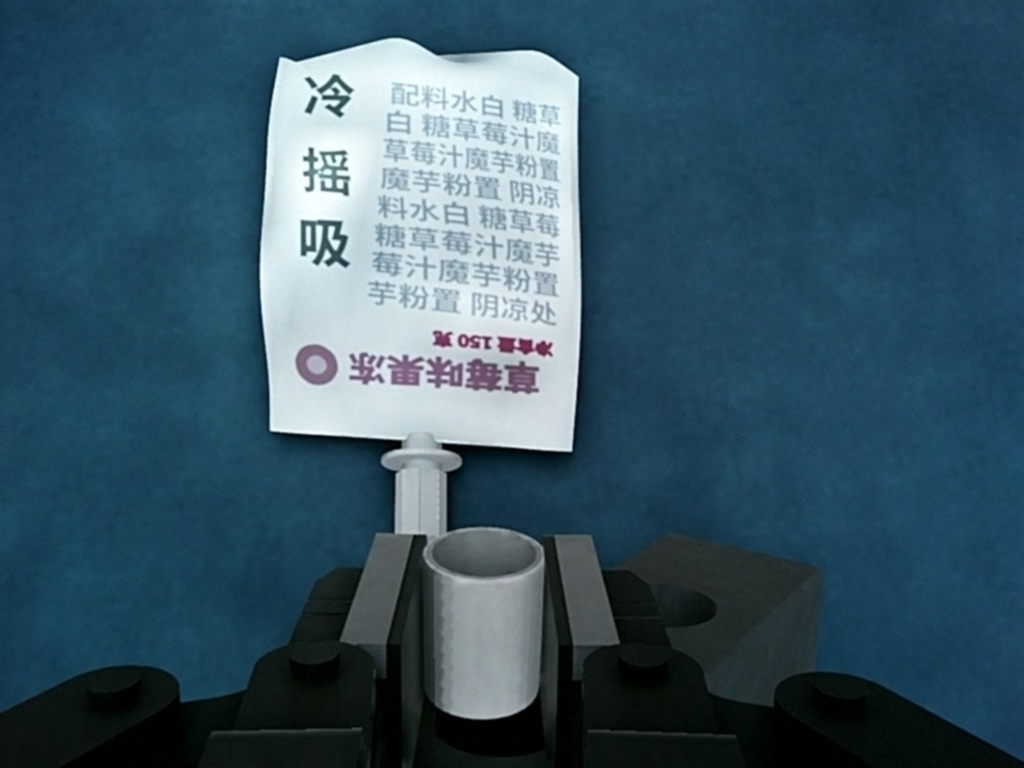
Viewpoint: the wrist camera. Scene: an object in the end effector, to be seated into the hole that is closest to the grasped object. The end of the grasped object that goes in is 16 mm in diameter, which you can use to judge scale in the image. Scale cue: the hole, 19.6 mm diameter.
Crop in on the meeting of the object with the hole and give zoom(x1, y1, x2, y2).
zoom(190, 368, 590, 768)
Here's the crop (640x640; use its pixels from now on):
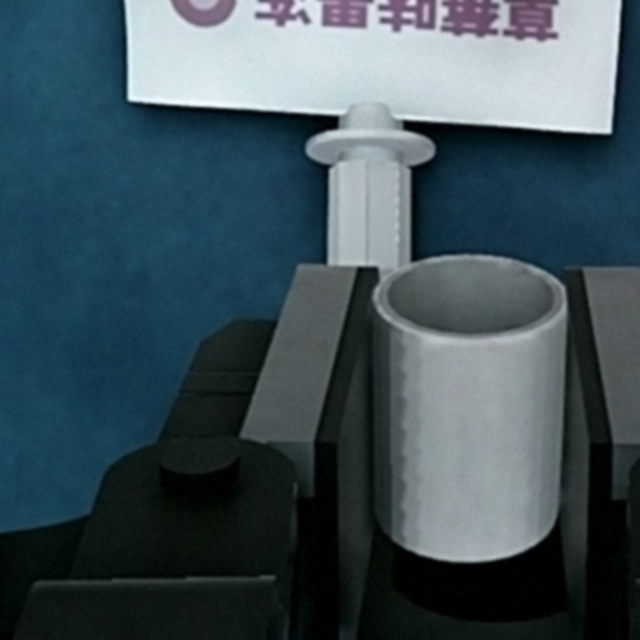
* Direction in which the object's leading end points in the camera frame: [-0.03, 0.95, 0.30]
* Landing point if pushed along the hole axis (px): (464, 613)
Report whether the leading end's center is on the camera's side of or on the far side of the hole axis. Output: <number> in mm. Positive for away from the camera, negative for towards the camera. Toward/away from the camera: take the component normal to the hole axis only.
-8.4
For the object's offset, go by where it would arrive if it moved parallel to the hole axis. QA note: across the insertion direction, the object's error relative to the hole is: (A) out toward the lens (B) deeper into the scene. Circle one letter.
A
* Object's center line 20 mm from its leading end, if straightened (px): (471, 290)
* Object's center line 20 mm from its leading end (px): (471, 299)
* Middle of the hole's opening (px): (494, 565)
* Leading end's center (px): (466, 511)
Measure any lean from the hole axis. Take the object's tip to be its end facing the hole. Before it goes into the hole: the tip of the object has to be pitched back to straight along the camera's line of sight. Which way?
Toward the lens
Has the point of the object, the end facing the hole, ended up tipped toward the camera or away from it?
Away from it
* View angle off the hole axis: 61 degrees
